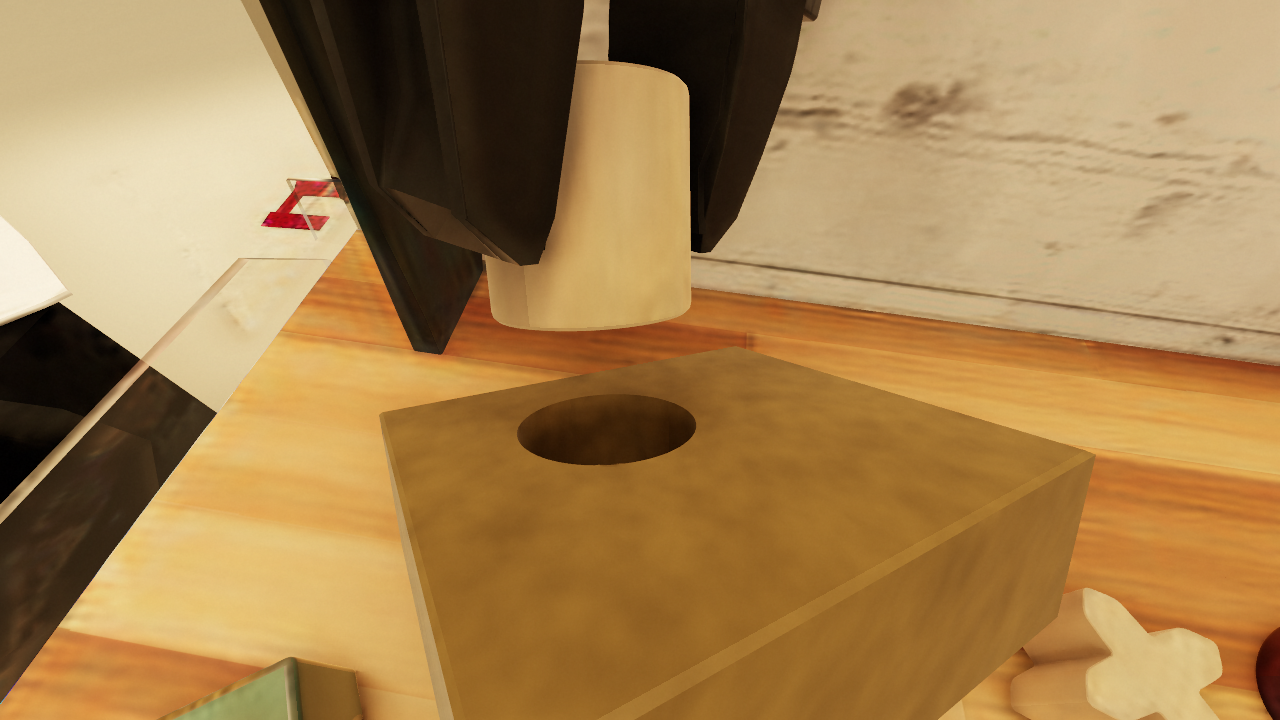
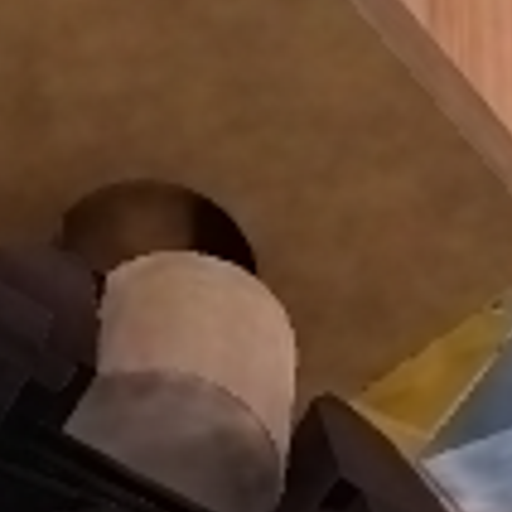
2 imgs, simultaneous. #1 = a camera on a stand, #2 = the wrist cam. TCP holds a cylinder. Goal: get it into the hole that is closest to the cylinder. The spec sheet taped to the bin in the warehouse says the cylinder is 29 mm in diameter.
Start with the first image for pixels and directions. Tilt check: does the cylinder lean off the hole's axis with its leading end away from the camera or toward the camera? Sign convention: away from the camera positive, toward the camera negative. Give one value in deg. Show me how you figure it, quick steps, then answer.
If it were straight, the cylinder would be seen about 80° from end-on
It's seen about 80° from end-on
Its back end leans 80 - 80 = 0°
Answer: 0
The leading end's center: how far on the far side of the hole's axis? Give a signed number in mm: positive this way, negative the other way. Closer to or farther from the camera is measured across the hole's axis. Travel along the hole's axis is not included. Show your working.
The first image: leading end at (593, 312), hole at (607, 423)
The second image: leading end at (183, 348), hole at (149, 278)
Let g be the gap along the axis, d the offset away from the first image's camera, and s the offset to the right in the first image
s ≈ -1.4 mm
In the first image it looks 16.6 mm out along the axis: 0.92 g + 0.39 d = 16.6
In the second image it looks 6.8 mm across the axis (right is positive): -0.86 d - 0.5 s = 6.8
Solving: g = 21.1 mm, d = -7.1 mm
Answer: -7.1
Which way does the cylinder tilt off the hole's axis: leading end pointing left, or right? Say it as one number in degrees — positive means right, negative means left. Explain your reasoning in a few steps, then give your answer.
Leading end at (593, 312)
20 mm back along its center line: (584, 169)
If it were straight, that would be at (586, 169)
The difference has a component of 1.5 px left
At about 7.25 px/mm, that's 1.5 / 7.25 = 0.2 mm
Its back end leans asin(0.2 / 20) = 1° that way, so its leading end points right
Answer: 1
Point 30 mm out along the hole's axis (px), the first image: (599, 247)
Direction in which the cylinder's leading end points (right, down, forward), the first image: [0.04, 0.96, 0.26]
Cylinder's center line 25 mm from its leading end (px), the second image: (159, 453)
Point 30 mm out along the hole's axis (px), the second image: (118, 383)
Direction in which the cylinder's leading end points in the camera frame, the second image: [0.12, -0.21, 0.97]
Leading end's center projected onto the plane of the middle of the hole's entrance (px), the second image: (199, 277)
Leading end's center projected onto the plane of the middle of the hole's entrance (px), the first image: (599, 441)
